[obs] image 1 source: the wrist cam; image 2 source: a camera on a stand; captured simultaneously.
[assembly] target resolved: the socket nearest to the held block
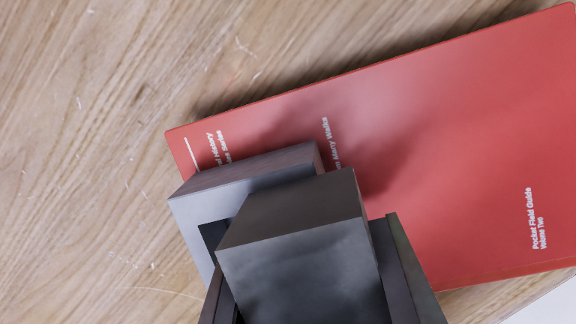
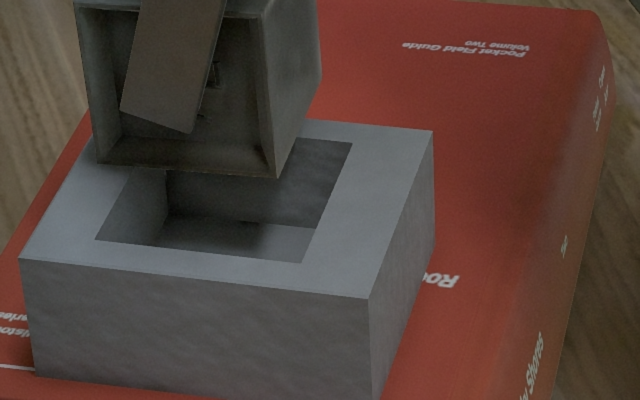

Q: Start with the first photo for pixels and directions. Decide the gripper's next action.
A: Move the held block 22.2 mm left and 26.5 mm to the far side. Then push it straight in.
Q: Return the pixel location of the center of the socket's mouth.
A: (265, 260)
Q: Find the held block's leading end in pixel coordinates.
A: (314, 227)
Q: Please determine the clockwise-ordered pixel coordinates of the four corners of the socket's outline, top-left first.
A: (197, 225), (302, 199), (332, 293), (234, 312)
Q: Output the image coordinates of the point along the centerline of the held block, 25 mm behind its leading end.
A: (312, 254)
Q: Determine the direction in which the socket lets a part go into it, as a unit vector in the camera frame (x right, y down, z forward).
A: [0.11, -0.31, 0.94]
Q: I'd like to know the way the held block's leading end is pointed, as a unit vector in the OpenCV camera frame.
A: [0.12, -0.30, 0.95]
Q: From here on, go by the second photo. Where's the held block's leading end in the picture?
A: (212, 119)
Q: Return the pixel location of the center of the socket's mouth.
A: (226, 190)
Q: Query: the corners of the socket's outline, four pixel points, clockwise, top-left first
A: (159, 123), (353, 142), (301, 263), (93, 239)
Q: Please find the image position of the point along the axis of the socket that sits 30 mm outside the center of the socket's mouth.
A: (219, 100)
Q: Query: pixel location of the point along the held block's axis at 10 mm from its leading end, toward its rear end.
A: (209, 91)
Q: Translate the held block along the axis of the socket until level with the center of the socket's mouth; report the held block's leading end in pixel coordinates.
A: (212, 124)
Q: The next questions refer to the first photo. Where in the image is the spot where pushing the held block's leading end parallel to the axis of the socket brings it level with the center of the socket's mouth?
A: (314, 225)
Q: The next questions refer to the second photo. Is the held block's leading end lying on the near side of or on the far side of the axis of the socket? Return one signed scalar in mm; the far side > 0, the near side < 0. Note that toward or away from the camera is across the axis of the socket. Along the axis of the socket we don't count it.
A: 34.5
